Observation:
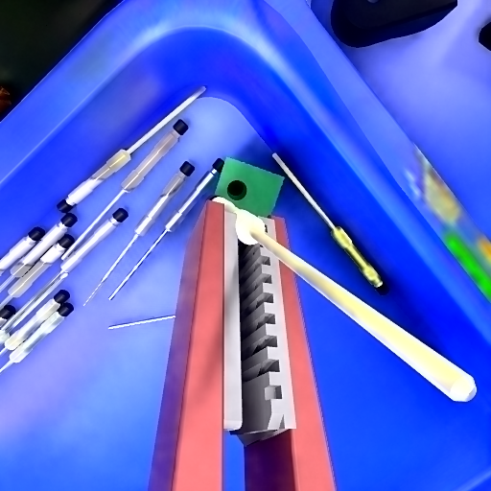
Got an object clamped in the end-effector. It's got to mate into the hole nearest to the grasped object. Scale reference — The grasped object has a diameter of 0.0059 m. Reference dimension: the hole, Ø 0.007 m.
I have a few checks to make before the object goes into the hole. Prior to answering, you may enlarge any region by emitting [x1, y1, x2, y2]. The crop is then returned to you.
[150, 130, 270, 250]
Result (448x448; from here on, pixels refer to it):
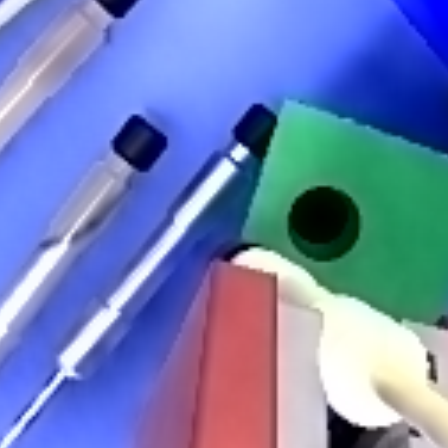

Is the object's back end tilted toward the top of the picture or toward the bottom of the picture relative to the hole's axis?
Down

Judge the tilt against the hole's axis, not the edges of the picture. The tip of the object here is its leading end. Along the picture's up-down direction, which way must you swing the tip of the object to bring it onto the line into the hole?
Downward
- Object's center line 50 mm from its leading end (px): (428, 413)
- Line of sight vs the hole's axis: 2 degrees
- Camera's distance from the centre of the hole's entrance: 11.3 cm

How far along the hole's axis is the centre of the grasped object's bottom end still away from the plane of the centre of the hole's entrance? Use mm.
Can't tell exactly from nearly end-on: probably 2 to 15 mm. A look from the side would settle it.
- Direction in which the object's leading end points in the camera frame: [-0.28, -0.26, 0.92]

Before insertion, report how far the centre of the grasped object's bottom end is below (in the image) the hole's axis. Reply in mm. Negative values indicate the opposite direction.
3.7

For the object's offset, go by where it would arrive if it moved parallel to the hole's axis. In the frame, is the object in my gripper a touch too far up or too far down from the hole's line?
down

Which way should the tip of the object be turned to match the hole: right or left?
Right
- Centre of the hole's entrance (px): (324, 224)
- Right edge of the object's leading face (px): (271, 269)
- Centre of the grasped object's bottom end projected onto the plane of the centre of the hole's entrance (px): (243, 264)
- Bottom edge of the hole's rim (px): (324, 261)
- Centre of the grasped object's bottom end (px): (238, 270)
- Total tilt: 14 degrees
